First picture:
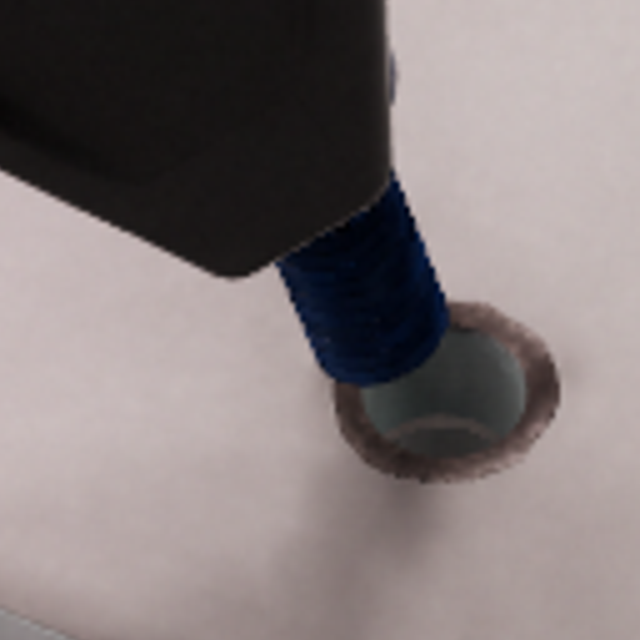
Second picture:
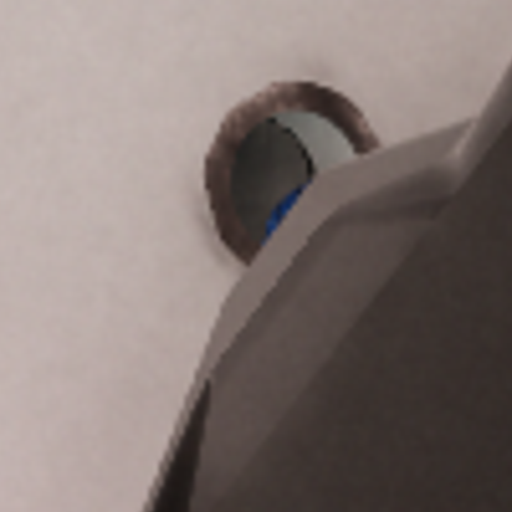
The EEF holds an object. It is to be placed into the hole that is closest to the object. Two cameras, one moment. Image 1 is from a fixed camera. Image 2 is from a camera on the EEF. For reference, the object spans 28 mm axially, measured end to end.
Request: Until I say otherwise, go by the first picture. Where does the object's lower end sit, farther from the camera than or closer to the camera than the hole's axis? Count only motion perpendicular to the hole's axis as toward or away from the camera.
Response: closer
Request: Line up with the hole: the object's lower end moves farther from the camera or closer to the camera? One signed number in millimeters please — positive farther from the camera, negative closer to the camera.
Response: 0.8
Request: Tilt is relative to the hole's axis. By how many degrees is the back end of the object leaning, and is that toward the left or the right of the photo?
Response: 15°, toward the left.
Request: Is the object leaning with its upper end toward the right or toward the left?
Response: Its upper end is leaning toward the left.
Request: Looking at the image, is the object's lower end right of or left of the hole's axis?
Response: left
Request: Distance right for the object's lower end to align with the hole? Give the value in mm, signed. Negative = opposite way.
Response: 3.6
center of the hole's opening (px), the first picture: [444, 390]
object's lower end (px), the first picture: [381, 332]
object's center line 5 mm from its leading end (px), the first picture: [358, 276]
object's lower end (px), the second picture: [325, 239]
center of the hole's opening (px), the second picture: [298, 183]
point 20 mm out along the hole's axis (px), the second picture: [423, 177]
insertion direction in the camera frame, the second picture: [-0.36, 0.11, 0.93]
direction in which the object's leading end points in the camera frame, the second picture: [-0.20, -0.11, 0.97]
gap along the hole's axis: 6.5 mm
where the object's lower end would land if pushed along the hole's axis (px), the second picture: [287, 239]
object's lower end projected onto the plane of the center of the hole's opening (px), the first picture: [380, 400]
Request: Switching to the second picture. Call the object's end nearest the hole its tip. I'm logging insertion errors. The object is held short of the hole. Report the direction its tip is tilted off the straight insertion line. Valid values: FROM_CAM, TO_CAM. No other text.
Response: FROM_CAM
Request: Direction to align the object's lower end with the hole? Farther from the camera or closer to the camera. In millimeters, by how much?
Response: 0.8 mm farther
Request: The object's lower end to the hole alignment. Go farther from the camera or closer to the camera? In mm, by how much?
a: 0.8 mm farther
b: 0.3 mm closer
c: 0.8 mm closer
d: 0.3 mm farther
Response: a
